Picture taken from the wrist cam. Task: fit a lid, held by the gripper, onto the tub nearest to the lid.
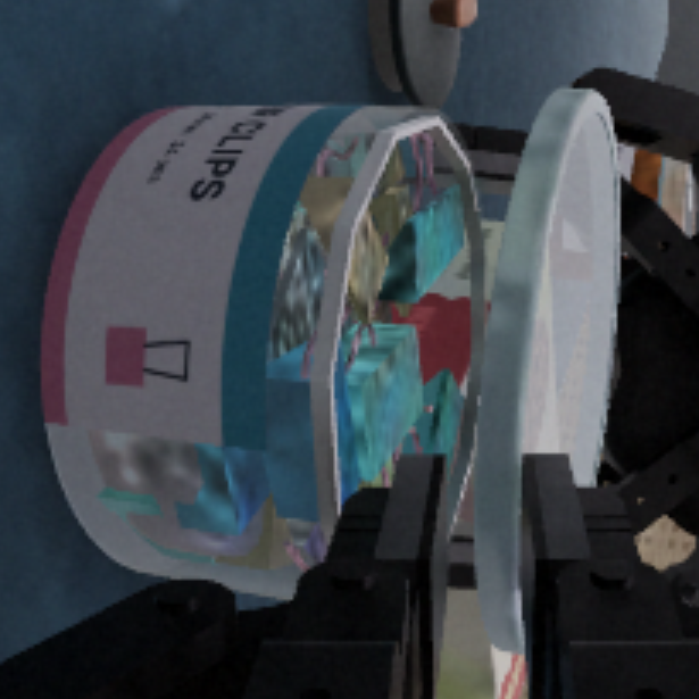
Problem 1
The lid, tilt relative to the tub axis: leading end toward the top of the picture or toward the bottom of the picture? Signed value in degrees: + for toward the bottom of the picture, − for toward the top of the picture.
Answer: -1
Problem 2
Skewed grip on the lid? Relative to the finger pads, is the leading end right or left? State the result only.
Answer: left
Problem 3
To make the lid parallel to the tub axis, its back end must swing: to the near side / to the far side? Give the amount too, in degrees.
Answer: near side, 1°
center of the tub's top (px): [425, 364]
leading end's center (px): [546, 371]
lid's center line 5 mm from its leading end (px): [573, 374]
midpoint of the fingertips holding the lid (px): [484, 535]
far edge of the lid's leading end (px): [585, 374]
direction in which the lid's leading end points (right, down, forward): [-0.96, -0.13, 0.27]
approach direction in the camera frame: [-0.95, -0.10, 0.29]
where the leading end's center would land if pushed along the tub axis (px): [417, 360]
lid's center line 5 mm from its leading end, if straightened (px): [573, 373]
